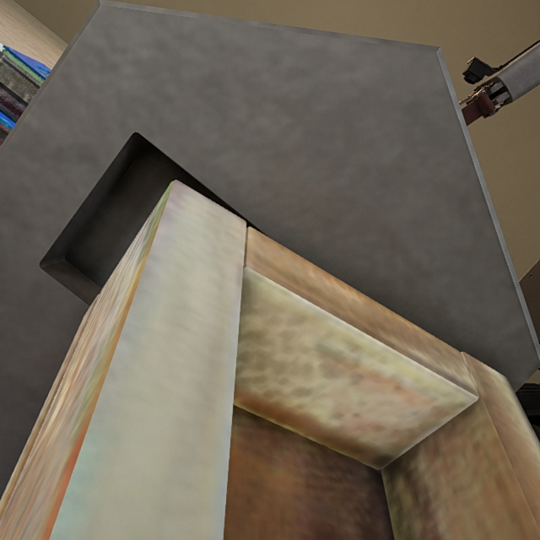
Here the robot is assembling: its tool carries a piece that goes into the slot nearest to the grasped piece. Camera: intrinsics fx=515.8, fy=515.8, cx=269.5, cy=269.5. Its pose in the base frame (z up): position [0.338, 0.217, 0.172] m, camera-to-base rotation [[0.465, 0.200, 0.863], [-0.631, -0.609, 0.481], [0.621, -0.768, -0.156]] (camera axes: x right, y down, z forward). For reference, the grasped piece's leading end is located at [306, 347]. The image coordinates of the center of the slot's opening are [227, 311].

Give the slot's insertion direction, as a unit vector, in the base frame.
[0.85, 0.53, 0.00]
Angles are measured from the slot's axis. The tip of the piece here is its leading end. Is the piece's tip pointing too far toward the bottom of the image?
No
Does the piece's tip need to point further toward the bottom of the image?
Yes
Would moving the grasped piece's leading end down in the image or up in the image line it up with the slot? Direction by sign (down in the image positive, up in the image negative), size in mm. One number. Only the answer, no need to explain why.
-3.0
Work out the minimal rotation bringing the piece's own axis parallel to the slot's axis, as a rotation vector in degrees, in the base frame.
[-10, 16, -19]
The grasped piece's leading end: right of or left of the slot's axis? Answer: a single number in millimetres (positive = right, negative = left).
19.1
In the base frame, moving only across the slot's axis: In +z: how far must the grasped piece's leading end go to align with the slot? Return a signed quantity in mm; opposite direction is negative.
-9.5
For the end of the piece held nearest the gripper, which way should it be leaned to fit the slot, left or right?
left
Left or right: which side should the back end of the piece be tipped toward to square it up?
Left
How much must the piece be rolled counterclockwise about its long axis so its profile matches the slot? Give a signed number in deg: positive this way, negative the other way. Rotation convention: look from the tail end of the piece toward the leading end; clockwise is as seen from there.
-3
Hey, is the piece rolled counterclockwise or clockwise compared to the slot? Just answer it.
counterclockwise
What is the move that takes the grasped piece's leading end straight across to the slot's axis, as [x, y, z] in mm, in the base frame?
[-8.9, 14.2, -9.5]
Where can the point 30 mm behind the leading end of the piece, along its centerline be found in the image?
[316, 478]
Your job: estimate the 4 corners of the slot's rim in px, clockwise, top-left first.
[134, 129], [420, 357], [312, 477], [37, 265]
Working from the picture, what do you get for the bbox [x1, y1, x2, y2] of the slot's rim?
[37, 129, 420, 477]
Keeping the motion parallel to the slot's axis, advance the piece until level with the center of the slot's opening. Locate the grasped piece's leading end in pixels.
[305, 324]
